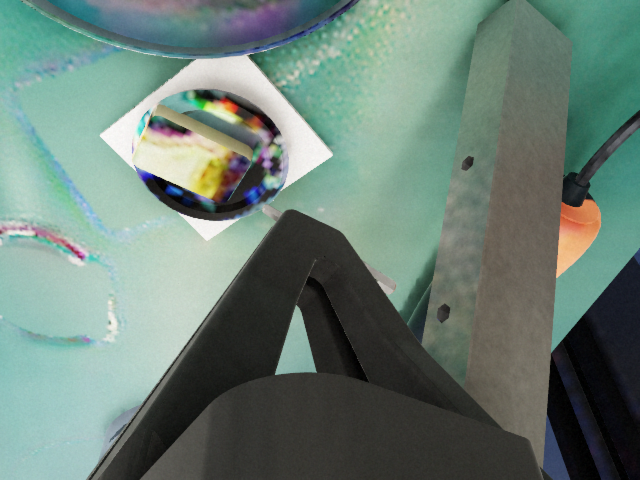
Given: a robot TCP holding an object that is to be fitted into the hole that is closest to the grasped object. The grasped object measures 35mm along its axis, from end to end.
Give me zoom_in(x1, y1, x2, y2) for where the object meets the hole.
zoom_in(340, 230, 470, 360)
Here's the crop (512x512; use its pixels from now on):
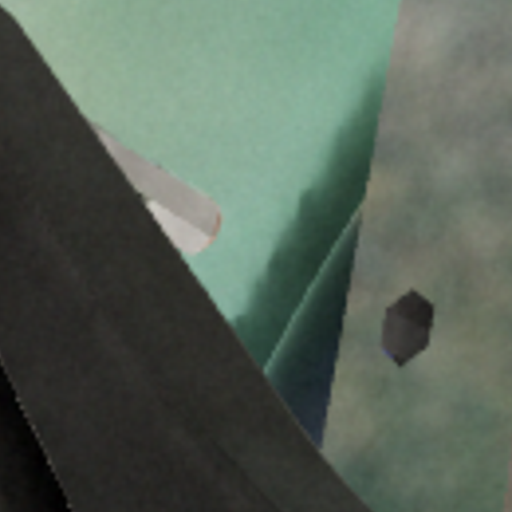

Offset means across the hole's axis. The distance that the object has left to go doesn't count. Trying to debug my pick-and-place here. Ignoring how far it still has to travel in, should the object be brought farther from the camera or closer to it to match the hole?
Closer

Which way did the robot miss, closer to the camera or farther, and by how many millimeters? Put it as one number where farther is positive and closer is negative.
+2 mm

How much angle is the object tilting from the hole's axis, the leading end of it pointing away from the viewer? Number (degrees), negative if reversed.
-6.9

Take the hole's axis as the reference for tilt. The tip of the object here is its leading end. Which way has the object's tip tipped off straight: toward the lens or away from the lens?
Toward the lens, by 6.9°.

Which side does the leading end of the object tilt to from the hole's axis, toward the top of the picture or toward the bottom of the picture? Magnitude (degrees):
4.4° down

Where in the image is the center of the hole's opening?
(406, 327)

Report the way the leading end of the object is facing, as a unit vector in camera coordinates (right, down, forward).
[0.81, 0.51, 0.28]

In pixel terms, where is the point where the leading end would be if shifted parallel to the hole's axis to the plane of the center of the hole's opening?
(382, 319)

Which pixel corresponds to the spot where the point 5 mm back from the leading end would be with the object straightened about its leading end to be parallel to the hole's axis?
(143, 196)
